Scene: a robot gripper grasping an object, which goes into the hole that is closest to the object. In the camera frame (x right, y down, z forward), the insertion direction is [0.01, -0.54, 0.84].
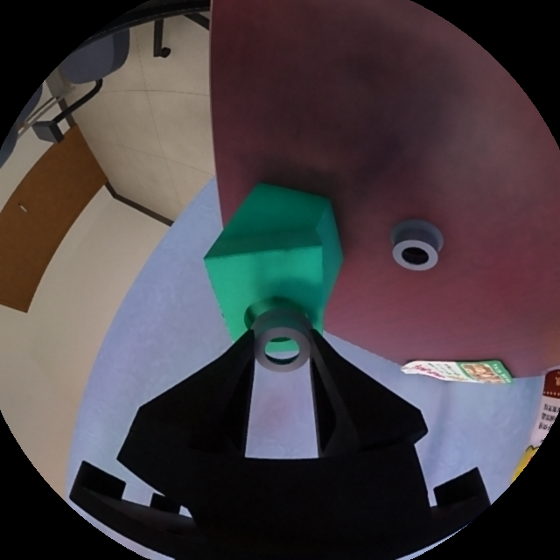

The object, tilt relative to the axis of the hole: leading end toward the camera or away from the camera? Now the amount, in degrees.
away, 15 degrees
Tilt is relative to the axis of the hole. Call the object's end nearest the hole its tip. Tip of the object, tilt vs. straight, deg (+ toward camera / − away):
-15°
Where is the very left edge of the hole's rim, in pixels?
(244, 320)
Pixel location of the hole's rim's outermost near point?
(276, 296)
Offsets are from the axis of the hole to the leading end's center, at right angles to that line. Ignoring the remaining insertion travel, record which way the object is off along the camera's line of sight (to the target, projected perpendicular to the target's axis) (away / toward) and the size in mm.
Away, 4.6 mm
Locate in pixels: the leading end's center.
(282, 336)
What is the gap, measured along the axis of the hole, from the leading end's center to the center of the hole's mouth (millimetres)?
7.8 mm
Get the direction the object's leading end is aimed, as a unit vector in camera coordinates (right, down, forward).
[0.02, -0.31, 0.95]
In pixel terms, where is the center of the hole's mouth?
(275, 321)
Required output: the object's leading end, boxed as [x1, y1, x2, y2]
[250, 307, 314, 360]
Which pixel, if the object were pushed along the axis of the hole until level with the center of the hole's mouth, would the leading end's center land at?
(282, 327)
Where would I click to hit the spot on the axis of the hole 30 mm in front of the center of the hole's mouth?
(274, 362)
